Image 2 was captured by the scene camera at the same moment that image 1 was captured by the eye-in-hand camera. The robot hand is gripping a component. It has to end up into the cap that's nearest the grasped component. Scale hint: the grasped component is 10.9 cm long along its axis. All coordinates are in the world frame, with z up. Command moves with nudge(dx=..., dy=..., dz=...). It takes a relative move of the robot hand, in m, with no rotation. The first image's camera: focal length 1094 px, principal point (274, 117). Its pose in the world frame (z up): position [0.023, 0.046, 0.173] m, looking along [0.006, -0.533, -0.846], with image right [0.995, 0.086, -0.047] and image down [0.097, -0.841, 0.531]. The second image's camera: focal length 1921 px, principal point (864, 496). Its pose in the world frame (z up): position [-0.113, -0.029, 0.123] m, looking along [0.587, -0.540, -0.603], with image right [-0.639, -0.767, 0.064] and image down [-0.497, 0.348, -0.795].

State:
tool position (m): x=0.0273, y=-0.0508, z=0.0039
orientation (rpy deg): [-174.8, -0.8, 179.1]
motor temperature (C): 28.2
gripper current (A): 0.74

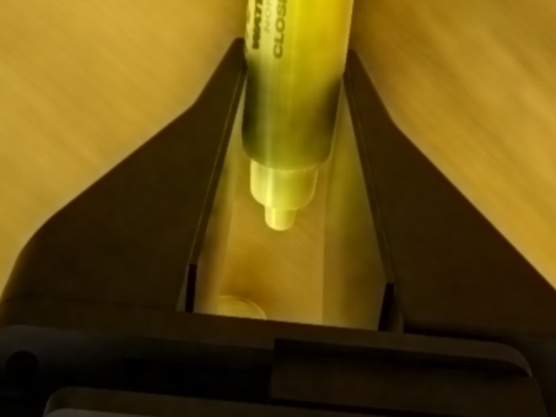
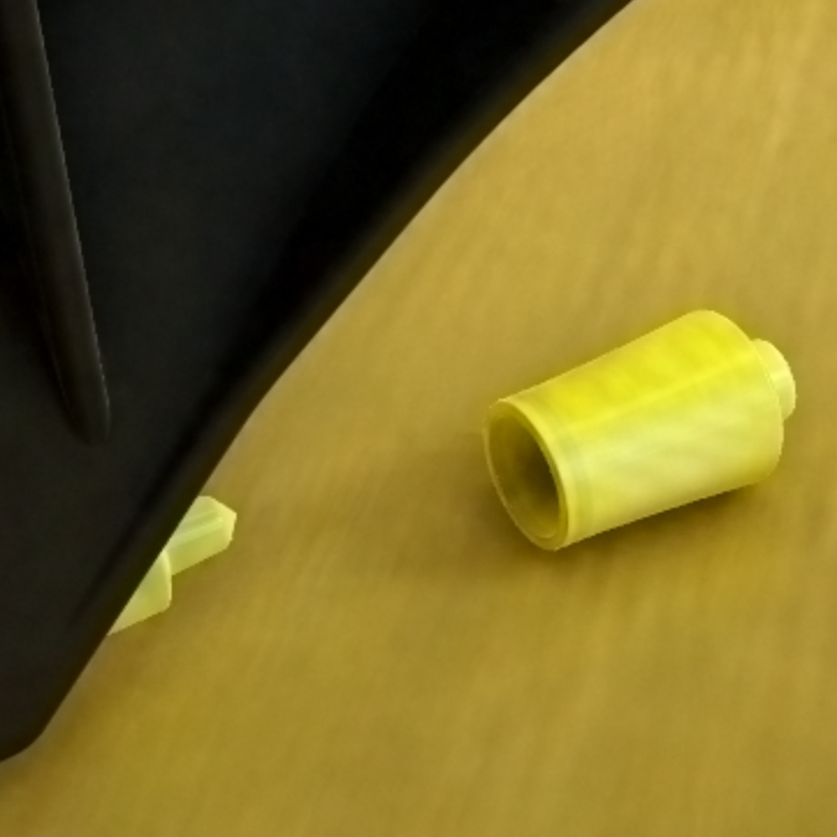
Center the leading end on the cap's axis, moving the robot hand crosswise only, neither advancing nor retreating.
nudge(dx=-0.0078, dy=0.0000, dz=-0.0020)

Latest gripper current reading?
0.74 A
